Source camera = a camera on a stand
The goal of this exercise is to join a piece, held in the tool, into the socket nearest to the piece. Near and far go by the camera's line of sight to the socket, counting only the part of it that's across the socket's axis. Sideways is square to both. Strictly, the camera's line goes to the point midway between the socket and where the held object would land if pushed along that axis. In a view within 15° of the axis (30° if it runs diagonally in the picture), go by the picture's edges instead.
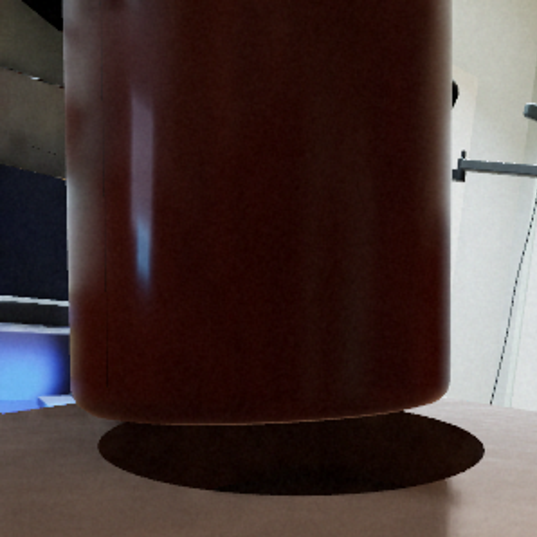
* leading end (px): (291, 403)
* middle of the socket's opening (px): (321, 435)
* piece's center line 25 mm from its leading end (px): (290, 295)
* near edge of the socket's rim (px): (321, 495)
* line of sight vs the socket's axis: 74.8 deg
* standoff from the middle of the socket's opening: 6 mm
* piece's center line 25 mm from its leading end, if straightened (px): (302, 296)
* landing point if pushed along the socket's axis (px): (288, 428)
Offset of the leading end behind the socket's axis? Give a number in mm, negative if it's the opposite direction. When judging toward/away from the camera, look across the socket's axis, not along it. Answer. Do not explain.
5
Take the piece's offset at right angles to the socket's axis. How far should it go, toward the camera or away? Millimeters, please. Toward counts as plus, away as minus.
+5 mm
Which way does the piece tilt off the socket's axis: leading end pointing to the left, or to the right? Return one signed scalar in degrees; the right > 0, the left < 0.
5.7
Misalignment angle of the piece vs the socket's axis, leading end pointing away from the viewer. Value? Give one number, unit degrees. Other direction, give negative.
-5.5
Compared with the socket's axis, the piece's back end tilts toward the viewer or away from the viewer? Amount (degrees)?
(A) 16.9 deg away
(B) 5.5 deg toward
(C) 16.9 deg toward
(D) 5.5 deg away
D
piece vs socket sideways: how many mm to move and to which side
7 mm, right
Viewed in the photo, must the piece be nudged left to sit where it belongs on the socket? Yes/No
No
